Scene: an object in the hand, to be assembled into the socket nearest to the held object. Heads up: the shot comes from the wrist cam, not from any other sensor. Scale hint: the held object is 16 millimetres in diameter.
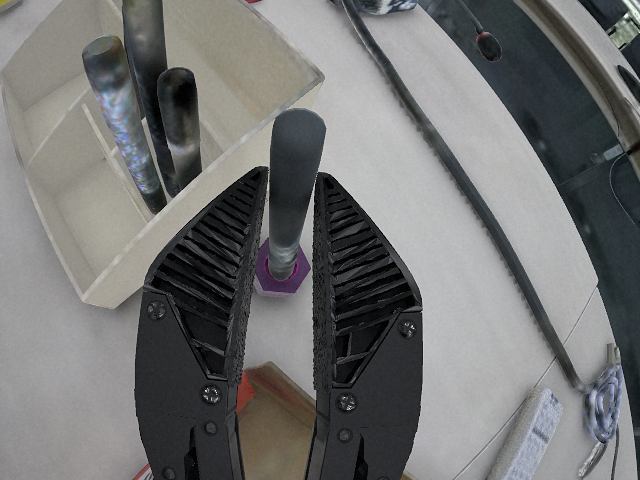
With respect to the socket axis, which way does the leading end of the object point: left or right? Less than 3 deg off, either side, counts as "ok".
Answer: Right
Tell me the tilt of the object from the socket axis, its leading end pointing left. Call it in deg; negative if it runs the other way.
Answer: -8
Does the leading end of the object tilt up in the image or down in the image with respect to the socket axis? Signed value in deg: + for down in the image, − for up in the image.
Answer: 3
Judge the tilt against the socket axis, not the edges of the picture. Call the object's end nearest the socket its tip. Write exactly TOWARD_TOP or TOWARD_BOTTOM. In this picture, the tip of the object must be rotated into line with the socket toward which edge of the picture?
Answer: TOWARD_TOP
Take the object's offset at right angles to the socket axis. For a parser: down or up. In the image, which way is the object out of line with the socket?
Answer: down
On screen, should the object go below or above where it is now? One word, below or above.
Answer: above
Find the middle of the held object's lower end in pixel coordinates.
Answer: (280, 270)
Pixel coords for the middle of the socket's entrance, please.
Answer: (281, 264)
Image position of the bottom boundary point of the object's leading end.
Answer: (280, 281)
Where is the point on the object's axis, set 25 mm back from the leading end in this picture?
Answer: (282, 259)
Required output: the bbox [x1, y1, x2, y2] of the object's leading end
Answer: [269, 260, 291, 281]
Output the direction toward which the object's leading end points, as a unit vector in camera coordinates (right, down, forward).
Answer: [-0.14, 0.34, 0.93]
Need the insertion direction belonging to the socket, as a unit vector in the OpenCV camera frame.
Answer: [-0.28, 0.29, 0.92]
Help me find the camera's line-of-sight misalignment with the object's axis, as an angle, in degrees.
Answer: 15
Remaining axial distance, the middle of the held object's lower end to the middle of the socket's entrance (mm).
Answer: 1 mm
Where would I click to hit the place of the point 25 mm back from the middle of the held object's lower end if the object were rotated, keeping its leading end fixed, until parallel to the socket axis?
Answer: (288, 262)
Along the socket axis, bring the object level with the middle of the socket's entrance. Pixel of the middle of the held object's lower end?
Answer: (280, 270)
